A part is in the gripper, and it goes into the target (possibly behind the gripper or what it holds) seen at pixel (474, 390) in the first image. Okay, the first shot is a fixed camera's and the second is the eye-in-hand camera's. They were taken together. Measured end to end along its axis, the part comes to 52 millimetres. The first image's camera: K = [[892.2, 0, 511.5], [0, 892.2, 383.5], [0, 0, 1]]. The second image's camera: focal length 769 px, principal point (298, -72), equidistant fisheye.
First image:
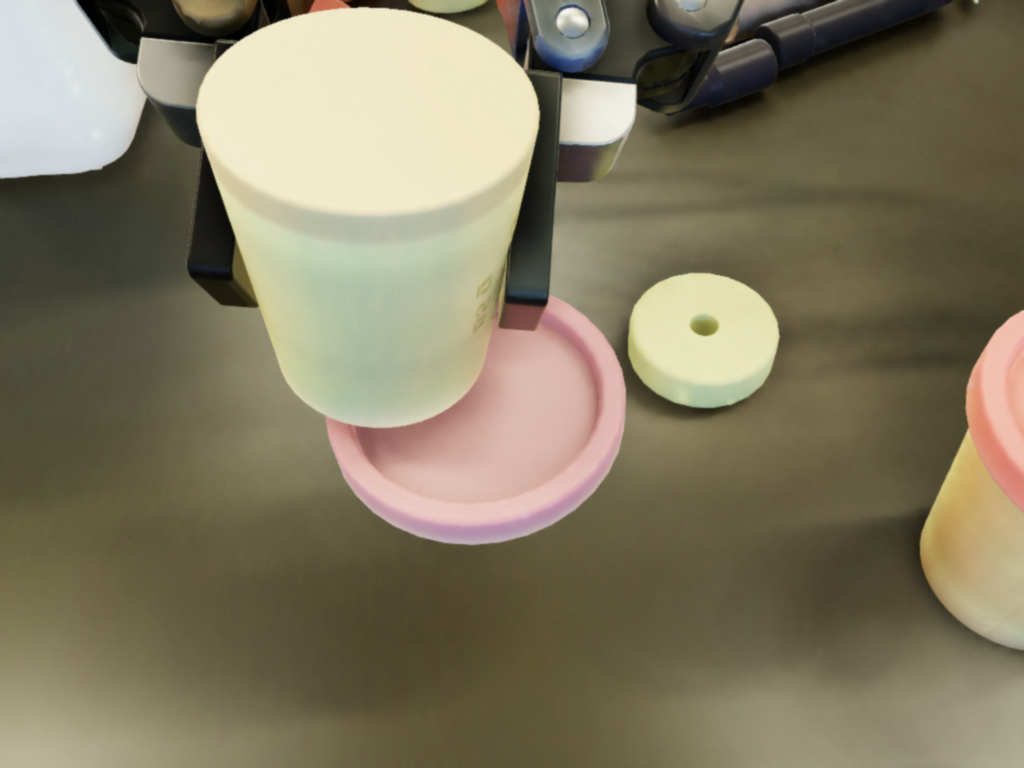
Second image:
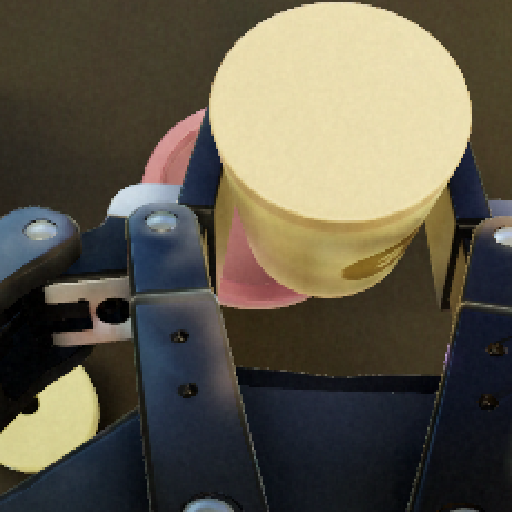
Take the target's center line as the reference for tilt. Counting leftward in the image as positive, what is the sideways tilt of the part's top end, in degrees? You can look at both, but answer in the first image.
-8°

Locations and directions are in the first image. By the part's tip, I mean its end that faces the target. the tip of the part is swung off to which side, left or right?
left

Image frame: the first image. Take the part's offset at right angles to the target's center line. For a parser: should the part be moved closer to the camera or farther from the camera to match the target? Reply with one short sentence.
It should be moved closer to the camera.

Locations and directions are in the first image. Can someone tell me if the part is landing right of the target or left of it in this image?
It's landing left of it.

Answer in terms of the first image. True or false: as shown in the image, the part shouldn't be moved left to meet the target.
True
